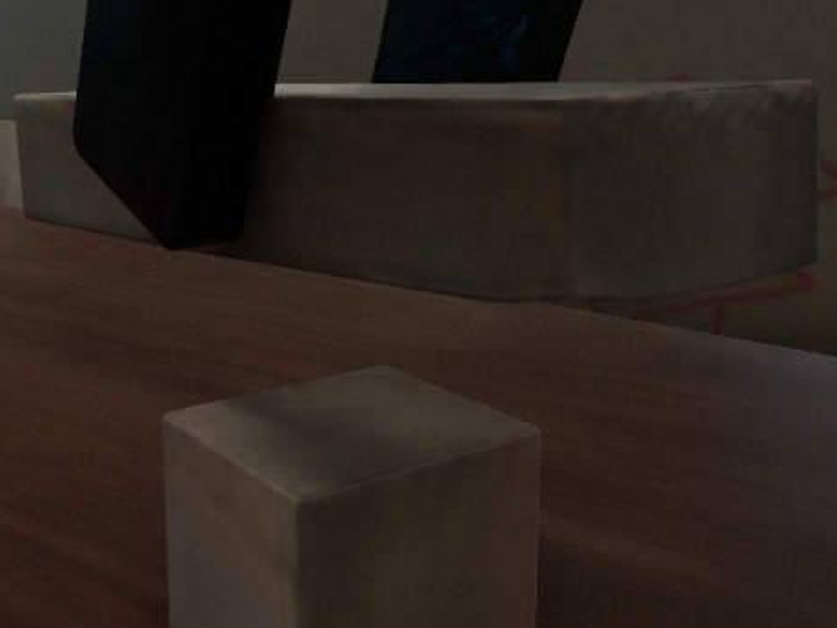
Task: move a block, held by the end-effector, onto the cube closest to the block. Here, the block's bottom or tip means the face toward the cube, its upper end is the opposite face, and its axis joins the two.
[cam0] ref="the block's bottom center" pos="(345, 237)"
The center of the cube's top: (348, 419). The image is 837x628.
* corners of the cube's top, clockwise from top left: (155, 411), (385, 361), (548, 427), (296, 500)
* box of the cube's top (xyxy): [155, 361, 548, 500]
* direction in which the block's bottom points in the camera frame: [0.03, 0.99, 0.14]
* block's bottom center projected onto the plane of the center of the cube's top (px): (348, 421)
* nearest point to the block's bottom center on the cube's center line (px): (346, 236)
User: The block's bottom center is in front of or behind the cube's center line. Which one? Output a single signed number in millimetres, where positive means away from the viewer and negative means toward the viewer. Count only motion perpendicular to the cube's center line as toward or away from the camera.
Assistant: -0.7
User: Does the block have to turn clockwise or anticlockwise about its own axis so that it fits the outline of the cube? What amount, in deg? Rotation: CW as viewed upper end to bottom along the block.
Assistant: 3° clockwise
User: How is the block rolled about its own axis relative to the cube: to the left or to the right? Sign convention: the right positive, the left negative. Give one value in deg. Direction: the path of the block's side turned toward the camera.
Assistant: 3
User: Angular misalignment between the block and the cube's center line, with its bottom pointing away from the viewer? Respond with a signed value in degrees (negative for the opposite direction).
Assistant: -2
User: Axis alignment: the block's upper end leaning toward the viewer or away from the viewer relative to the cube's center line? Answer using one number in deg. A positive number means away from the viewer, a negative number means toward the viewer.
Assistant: 2
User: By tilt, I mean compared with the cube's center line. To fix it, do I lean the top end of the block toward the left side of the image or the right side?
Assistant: Right side
